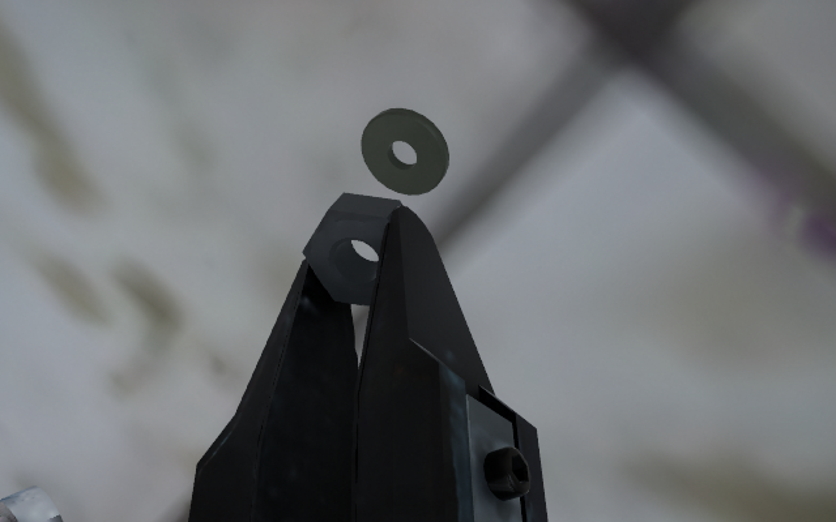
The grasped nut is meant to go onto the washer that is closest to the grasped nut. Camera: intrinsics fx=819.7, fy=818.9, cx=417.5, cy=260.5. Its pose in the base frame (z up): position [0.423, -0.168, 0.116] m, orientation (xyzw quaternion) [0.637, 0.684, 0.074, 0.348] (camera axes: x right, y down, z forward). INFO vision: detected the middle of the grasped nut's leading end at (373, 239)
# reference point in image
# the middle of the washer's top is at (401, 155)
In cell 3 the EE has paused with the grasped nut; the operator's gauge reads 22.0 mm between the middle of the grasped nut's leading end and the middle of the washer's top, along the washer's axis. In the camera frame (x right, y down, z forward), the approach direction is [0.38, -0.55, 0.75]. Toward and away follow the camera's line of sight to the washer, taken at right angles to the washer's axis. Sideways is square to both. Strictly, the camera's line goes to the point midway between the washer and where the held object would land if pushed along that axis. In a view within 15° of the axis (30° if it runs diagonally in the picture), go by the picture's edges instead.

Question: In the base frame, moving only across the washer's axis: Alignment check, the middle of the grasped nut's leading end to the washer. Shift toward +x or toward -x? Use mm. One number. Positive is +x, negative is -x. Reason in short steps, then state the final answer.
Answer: Move to the right ≈ -5.2 mm, along [0.61, 0.79, 0.00]
Move away from the viewer ≈ 1.0 mm, along [0.79, -0.61, 0.00]
x: -5.2 × 0.61 + 1.0 × 0.79 = -2.4 mm
Answer: -2.4

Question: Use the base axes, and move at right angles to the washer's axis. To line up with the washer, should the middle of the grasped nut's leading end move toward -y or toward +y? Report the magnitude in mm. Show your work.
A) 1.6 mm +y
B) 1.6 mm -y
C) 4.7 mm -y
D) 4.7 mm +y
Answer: Move to the right ≈ -5.2 mm, along [0.61, 0.79, 0.00]
Move away from the viewer ≈ 1.0 mm, along [0.79, -0.61, 0.00]
y: -5.2 × 0.79 + 1.0 × -0.61 = -4.7 mm
Answer: C

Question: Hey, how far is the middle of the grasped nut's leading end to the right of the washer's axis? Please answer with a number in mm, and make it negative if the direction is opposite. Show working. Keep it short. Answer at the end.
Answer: Leading end at (373, 239), washer at (401, 155)
Gap along the axis ≈ 22.0 mm
Pushed straight on, it lands at (428, 171)
Its miss has a component of 30.3 px to the right
Scale that way ≈ 5.86 px/mm
Offset = 30.3 / 5.86 = 5.2 mm
Answer: 5.2

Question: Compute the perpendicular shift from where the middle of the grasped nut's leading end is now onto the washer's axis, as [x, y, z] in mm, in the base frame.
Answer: [-2.4, -4.7, 0.0]

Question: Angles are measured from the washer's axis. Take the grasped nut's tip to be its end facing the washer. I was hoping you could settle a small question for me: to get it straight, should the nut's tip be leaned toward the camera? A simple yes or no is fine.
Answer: Yes

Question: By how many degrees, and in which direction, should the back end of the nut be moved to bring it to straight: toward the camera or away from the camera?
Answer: 10°, away from the camera

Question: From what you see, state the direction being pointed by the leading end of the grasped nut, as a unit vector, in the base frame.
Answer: [0.12, -0.12, -0.99]
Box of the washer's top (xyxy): [360, 112, 444, 196]
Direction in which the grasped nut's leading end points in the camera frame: [0.28, -0.46, 0.85]
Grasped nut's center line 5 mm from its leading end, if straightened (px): (359, 257)
